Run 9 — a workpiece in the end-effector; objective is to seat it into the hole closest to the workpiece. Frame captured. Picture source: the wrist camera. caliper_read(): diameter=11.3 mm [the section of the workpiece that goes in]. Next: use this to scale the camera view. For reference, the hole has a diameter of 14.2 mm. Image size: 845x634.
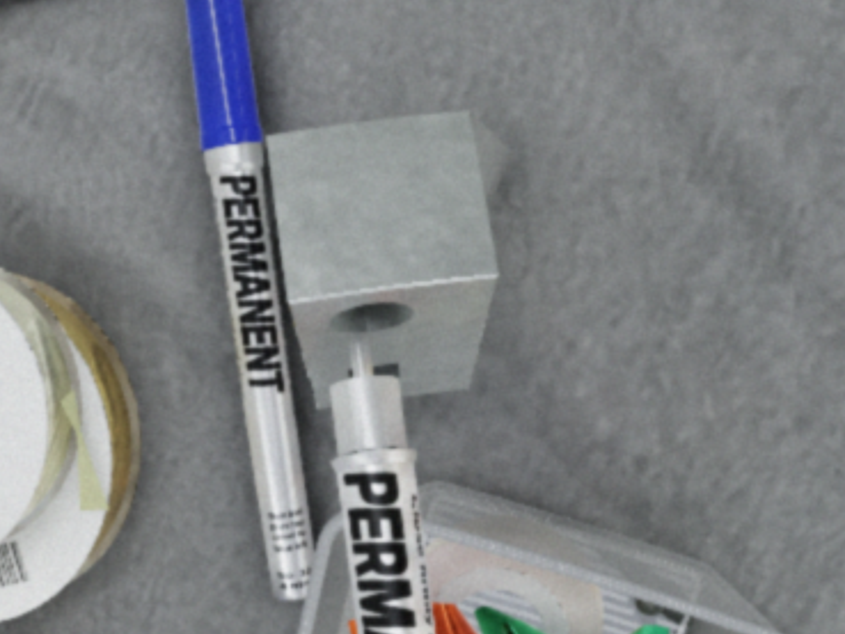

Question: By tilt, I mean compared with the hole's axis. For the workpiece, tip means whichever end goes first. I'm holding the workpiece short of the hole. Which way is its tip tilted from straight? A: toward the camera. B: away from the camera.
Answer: A

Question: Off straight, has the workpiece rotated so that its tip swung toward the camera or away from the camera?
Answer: Toward the camera

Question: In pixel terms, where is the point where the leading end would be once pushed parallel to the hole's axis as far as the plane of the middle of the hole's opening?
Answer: [356, 320]

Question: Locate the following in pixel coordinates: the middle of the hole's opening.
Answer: [371, 318]

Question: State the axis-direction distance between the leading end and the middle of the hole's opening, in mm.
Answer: 2.9

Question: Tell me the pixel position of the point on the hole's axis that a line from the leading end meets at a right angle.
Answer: [374, 334]

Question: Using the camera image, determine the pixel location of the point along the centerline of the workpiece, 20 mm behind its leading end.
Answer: [372, 451]

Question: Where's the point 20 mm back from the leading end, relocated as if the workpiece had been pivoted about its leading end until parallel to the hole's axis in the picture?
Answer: [374, 449]

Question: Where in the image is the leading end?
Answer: [358, 336]

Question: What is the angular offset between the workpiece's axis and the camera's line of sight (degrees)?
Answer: 75
